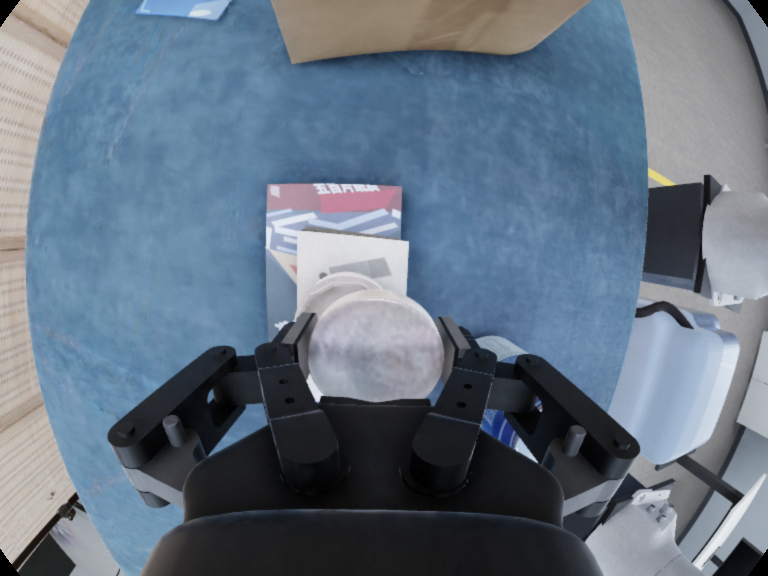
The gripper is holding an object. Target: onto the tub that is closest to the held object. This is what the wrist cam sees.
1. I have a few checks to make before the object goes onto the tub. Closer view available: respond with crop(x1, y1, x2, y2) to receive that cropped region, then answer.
crop(240, 260, 470, 490)
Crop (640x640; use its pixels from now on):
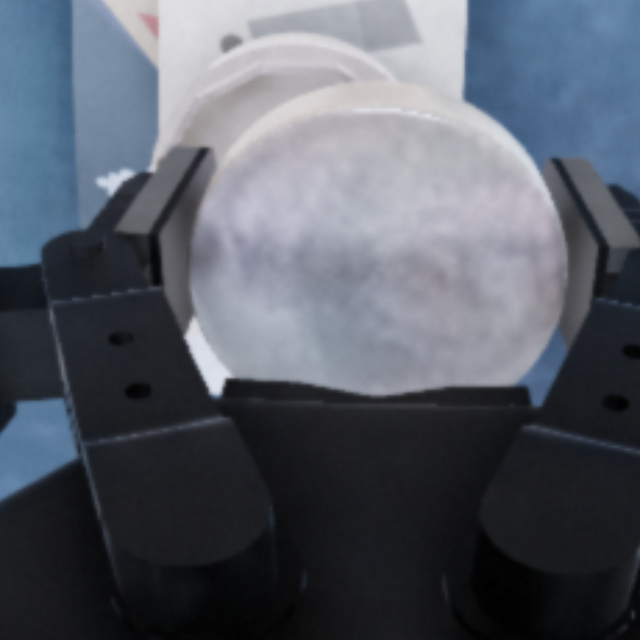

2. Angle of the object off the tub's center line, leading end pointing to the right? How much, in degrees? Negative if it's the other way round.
6

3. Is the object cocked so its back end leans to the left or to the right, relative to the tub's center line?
left

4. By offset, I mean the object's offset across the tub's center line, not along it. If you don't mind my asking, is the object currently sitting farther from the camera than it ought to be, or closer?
farther

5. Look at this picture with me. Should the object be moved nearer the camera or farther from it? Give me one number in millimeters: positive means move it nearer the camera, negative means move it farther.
+3.8 mm

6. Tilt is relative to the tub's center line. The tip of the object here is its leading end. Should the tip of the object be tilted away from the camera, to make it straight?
Yes

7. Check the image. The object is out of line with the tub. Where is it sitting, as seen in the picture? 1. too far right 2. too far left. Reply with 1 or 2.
1

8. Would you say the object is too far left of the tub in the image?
No
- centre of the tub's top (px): (294, 205)
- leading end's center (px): (377, 250)
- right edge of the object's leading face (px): (555, 237)
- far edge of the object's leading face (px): (391, 394)
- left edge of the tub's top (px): (153, 217)
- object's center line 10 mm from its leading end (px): (376, 280)
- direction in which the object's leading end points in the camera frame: [-0.01, -0.28, 0.96]
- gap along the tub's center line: 18.5 mm
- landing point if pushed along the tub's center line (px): (369, 217)
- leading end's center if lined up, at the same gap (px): (292, 237)
